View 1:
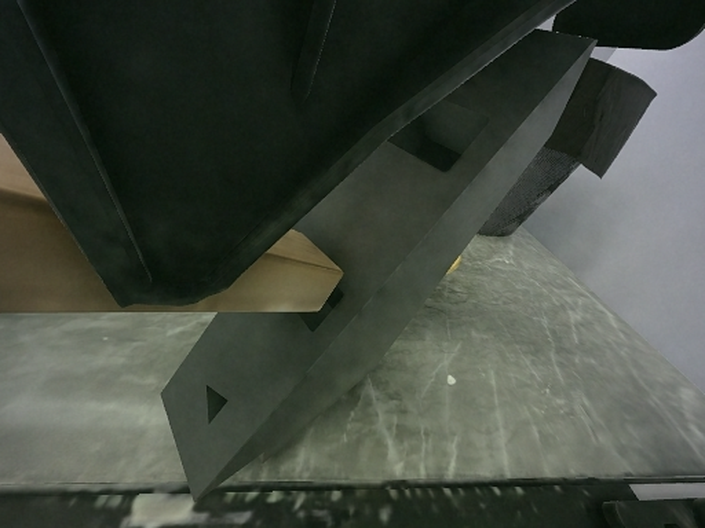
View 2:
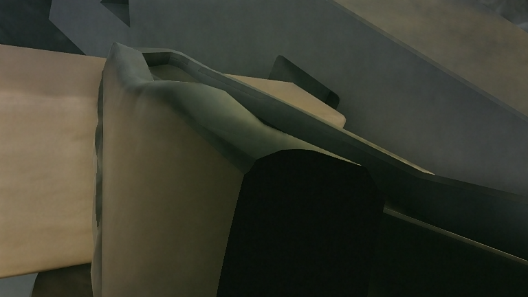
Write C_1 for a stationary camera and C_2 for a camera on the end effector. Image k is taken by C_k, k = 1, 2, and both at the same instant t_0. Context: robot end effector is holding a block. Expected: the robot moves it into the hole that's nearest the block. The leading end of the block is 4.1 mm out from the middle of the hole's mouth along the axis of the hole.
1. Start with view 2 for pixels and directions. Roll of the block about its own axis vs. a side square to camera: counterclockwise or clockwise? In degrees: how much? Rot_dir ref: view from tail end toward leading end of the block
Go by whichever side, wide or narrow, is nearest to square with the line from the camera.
31.1° clockwise
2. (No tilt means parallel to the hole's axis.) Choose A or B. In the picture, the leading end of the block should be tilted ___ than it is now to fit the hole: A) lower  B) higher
B
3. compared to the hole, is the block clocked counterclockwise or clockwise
counterclockwise
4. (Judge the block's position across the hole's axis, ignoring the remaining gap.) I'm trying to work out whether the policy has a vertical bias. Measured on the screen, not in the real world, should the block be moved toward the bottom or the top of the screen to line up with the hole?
Top
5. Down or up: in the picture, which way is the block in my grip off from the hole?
down
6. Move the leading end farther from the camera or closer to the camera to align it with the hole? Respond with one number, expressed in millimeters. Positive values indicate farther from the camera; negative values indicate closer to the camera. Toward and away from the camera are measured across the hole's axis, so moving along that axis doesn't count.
5.3
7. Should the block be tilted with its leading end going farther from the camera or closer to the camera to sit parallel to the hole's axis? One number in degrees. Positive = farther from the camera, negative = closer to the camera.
-1.5
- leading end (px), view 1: [310, 270]
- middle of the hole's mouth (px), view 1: [305, 286]
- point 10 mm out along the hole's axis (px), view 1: [285, 284]
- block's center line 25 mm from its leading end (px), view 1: [239, 255]
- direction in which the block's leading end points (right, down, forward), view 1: [0.55, 0.17, 0.82]
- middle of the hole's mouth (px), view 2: [283, 132]
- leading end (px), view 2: [294, 156]
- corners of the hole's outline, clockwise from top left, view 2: [278, 52], [341, 97], [288, 210], [234, 161]
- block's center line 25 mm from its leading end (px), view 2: [199, 157]
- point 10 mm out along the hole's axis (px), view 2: [250, 138]
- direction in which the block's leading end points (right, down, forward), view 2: [0.67, 0.00, 0.74]
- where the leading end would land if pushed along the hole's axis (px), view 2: [307, 153]
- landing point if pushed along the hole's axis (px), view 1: [317, 271]
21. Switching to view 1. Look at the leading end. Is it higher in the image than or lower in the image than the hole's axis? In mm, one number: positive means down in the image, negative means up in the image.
-5.9
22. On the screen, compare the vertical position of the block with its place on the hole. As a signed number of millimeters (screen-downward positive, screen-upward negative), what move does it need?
+5.9 mm
